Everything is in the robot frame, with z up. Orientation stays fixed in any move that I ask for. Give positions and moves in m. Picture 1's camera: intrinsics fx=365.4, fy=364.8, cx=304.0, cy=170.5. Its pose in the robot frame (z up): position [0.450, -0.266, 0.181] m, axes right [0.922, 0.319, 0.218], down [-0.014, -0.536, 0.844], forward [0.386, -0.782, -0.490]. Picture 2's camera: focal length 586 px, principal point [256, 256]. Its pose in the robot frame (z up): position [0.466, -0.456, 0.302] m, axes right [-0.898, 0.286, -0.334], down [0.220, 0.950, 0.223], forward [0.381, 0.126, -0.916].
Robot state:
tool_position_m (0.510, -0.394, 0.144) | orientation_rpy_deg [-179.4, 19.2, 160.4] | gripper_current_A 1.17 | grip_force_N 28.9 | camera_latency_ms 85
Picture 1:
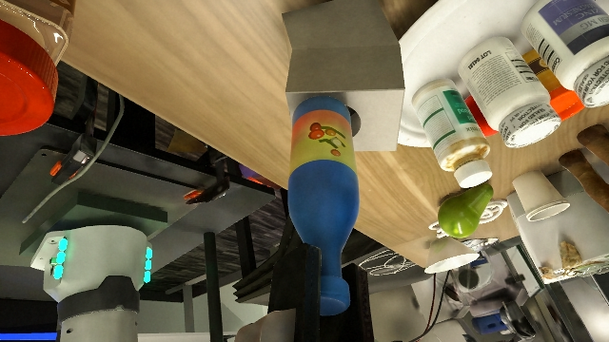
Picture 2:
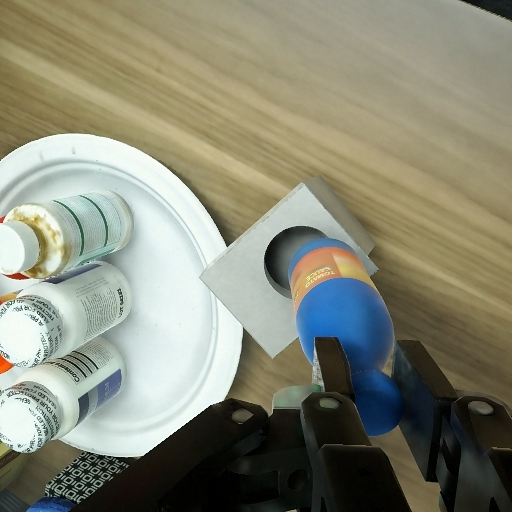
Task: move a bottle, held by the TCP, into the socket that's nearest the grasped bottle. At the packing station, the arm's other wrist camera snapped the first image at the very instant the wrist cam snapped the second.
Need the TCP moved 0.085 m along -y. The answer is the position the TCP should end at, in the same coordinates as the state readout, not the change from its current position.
(0.510, -0.479, 0.144)
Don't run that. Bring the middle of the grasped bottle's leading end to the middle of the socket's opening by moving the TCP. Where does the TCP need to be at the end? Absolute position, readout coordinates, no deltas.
(0.520, -0.400, 0.142)
